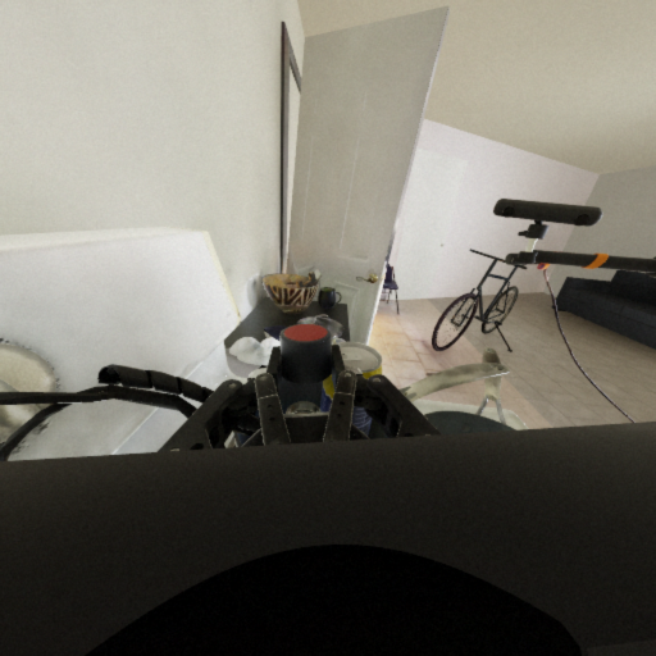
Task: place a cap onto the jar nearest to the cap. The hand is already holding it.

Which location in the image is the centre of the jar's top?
(303, 413)
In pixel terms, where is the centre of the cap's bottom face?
(306, 369)
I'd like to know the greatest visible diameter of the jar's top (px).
36 px
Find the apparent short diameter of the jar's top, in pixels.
27 px
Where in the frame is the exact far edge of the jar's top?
(304, 401)
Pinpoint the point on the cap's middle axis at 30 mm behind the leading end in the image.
(306, 336)
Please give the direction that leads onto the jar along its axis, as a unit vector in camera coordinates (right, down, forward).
[-0.09, 0.90, 0.42]
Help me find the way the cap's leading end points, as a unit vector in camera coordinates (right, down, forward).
[-0.02, 0.93, 0.37]
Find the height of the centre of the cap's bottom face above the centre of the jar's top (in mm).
48.5 mm
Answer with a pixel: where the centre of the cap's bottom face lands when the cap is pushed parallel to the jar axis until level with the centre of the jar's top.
(303, 412)
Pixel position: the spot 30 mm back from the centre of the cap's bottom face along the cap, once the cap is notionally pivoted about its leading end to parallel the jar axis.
(308, 337)
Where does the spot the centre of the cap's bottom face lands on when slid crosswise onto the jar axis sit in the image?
(306, 370)
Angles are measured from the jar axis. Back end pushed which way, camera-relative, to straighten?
Toward the camera.
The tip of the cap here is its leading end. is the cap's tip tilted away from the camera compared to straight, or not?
no
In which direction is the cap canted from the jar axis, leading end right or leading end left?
Right
